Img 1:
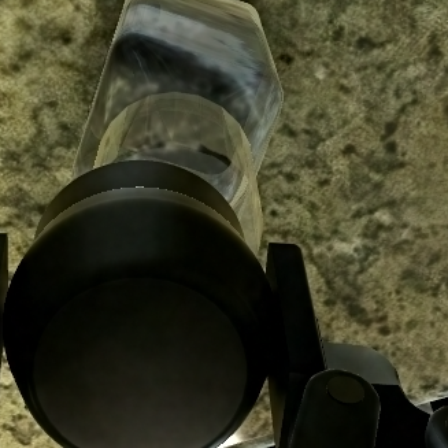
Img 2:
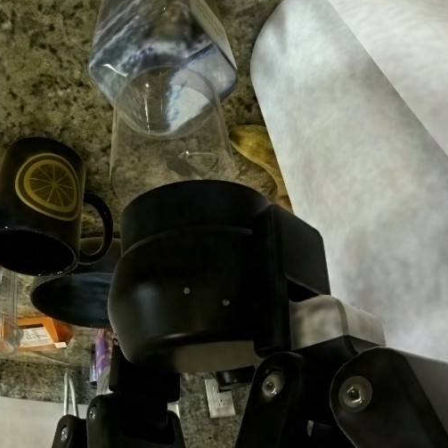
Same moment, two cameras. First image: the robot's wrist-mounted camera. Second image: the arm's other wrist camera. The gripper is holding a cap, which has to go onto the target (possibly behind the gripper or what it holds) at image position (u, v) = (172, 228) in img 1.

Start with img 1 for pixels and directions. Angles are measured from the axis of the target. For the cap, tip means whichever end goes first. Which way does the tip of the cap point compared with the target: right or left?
Left
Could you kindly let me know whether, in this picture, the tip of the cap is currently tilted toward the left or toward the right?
The tip is tilted toward the left.
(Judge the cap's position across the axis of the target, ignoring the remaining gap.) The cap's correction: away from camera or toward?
Away from the camera.
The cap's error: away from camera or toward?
Toward the camera.
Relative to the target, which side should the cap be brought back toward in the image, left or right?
Right
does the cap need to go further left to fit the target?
no
